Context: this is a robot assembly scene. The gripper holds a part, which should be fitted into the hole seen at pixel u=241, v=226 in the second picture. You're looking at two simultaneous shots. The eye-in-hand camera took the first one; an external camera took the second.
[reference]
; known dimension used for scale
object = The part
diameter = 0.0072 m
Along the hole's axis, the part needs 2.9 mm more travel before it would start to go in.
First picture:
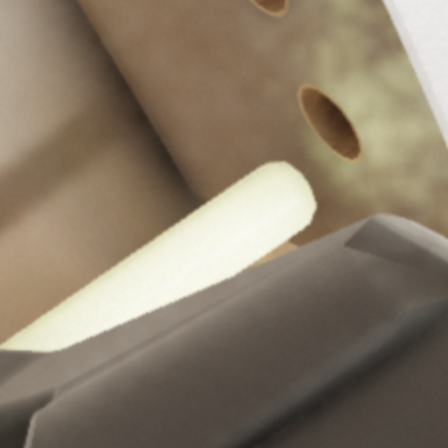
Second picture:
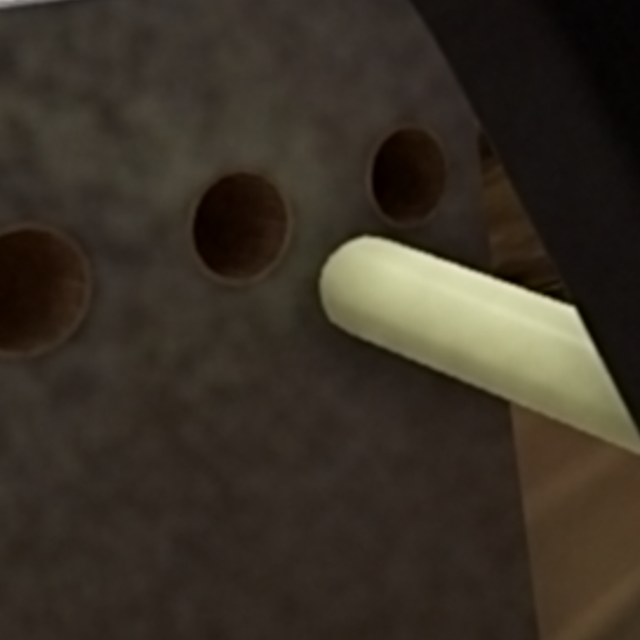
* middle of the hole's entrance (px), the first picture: (330, 123)
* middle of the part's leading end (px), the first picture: (303, 182)
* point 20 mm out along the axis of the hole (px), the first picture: (160, 255)
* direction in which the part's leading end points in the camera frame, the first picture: [0.83, -0.56, 0.06]
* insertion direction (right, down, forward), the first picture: [0.78, -0.61, 0.16]
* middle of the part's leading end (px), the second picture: (346, 277)
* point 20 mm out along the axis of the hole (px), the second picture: (417, 257)
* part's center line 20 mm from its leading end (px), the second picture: (529, 349)
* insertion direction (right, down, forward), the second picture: [-0.75, -0.09, 0.66]
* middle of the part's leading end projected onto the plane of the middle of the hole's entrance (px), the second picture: (323, 273)
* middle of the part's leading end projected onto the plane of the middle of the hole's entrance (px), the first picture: (325, 165)

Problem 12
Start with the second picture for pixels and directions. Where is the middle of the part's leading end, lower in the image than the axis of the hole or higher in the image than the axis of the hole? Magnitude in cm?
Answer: lower, 0.23 cm

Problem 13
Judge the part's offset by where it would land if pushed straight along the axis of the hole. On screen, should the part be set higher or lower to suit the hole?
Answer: higher

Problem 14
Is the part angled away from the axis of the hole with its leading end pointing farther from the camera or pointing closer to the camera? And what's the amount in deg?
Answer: closer, 2°

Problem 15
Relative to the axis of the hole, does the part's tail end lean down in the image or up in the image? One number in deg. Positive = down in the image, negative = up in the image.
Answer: +6

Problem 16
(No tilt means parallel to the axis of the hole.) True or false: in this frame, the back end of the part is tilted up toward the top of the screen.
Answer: False

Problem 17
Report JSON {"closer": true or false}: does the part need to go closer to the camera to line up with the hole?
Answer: {"closer": true}

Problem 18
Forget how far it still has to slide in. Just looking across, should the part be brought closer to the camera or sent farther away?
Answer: closer

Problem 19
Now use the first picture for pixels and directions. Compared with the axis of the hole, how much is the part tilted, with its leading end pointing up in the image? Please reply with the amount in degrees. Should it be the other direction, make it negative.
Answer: -4

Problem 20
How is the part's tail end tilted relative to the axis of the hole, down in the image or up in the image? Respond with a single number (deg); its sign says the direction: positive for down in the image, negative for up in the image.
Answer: -4
